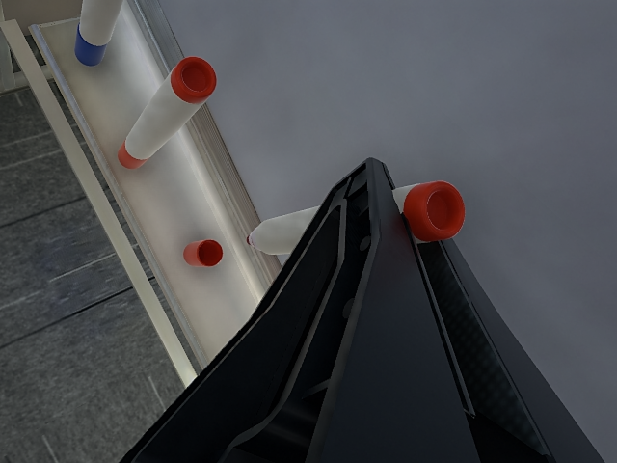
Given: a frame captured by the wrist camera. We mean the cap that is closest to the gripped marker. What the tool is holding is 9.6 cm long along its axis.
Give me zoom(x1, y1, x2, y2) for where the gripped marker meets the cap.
zoom(170, 180, 290, 300)
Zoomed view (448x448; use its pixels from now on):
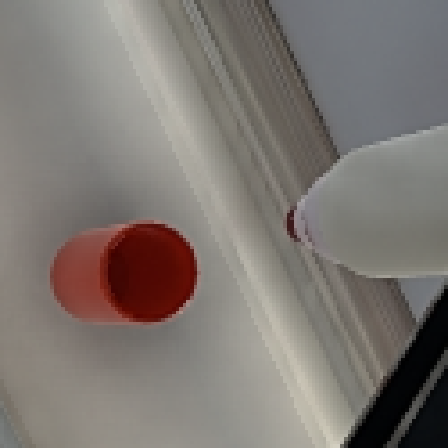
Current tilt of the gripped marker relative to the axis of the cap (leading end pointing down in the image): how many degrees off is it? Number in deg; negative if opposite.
1
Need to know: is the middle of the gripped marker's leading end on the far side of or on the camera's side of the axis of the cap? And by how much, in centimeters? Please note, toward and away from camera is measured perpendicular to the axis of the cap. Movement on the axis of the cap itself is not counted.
0.5 cm to the far side
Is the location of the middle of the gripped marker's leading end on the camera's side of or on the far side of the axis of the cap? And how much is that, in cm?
0.5 cm to the far side
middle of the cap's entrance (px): (149, 272)
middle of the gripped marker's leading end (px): (293, 225)
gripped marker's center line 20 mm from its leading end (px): (377, 211)
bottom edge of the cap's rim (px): (153, 315)
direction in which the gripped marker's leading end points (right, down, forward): [-0.45, 0.07, 0.89]
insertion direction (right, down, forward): [-0.45, 0.05, 0.89]
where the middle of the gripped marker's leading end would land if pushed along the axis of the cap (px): (194, 235)
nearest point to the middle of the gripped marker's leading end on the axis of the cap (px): (242, 267)
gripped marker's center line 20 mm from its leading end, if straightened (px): (378, 216)
